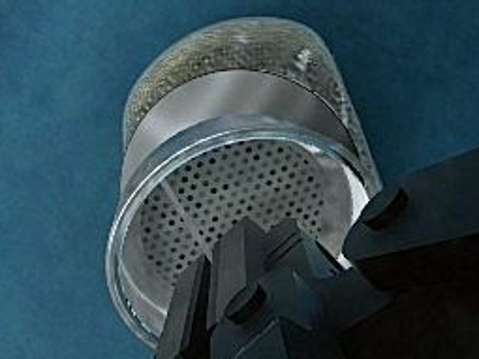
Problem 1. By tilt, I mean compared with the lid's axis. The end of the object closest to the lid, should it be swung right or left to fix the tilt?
It should be swung right.
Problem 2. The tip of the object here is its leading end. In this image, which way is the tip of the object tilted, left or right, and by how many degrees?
Left, 19 degrees
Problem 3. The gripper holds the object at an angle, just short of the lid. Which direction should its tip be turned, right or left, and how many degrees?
Right, 19 degrees
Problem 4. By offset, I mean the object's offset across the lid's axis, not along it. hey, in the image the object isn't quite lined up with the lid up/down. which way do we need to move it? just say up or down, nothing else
down
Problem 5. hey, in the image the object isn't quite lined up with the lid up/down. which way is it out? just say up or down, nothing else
up
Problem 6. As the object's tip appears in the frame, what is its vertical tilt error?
Tip tilted up
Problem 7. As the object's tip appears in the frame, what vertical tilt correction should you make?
Tip tilted down
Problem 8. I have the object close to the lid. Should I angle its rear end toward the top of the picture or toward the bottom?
Top
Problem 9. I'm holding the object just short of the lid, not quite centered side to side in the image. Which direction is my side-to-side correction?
Leftward.
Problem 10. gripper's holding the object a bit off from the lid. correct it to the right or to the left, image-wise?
to the left
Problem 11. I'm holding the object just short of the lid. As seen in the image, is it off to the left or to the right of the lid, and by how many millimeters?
To the right, 4.1 mm
